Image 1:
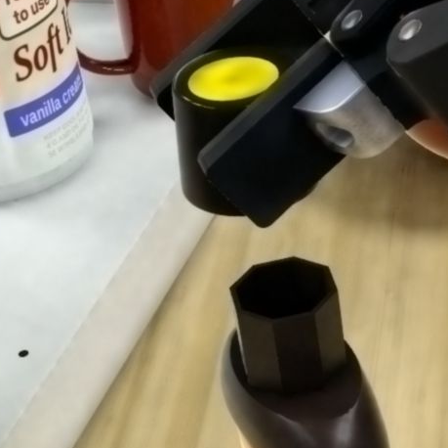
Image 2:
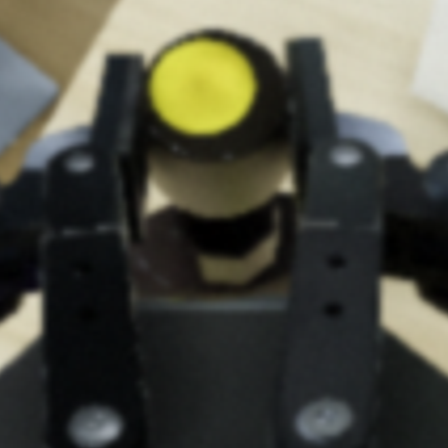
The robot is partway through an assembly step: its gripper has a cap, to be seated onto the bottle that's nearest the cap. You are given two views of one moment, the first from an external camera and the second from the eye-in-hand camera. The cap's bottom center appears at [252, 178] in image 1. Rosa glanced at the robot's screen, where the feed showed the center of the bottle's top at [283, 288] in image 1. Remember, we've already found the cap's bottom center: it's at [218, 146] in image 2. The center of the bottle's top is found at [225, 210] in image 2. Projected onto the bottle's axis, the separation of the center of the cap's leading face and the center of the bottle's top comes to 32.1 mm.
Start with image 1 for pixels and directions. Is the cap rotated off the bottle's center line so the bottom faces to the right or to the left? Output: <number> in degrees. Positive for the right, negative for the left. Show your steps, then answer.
Bottom at [252, 178]
20 mm back along its center line: [240, 99]
If it were straight, that would be at [239, 99]
The difference has a component of 0.6 px to the right
At about 4.63 px/mm, that's 0.6 / 4.63 = 0.1 mm
Its back end leans asin(0.1 / 20) = 0° that way
Final answer: 0
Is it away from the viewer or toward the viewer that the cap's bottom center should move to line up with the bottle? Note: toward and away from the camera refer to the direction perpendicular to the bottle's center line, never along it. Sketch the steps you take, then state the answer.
Image 1: bottom at [252, 178], bottle at [283, 288]
Image 2: bottom at [218, 146], bottle at [225, 210]
Let g be the gap along the axis, d the offset away from image 1's camera, and s the offset to the right in image 1
s ≈ -3.1 mm
In image 1 it looks 25.6 mm out along the axis: 0.81 g + 0.59 d = 25.6
In image 2 it looks 0.3 mm across the axis (right is positive): 0.95 d - 0.3 s = 0.3
Solving: g = 32.1 mm, d = -0.7 mm
Final answer: away
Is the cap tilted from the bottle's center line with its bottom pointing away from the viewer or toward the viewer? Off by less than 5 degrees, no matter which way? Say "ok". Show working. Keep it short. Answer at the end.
If it were straight, the cap would be seen about 59° from end-on
It's seen about 59° from end-on
Its back end leans 59 - 59 = 0°
Final answer: ok
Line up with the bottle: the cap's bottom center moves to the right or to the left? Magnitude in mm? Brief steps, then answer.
Bottom at [252, 178], bottle at [283, 288]
Gap along the axis ≈ 32.1 mm
Pushed straight on, it lands at [270, 292]
Its miss has a component of 13.2 px to the left
Scale that way ≈ 4.2 px/mm
Offset = 13.2 / 4.2 = 3.1 mm
Final answer: 3.1 mm right
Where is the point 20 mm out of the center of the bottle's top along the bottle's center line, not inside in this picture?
[272, 219]
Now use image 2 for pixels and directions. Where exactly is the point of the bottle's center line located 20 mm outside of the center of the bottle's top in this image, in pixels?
[221, 180]
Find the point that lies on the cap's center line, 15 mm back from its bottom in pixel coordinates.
[215, 116]
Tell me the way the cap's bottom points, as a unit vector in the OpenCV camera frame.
[0.03, 0.52, 0.85]
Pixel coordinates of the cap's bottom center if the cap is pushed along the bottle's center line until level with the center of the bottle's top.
[225, 198]
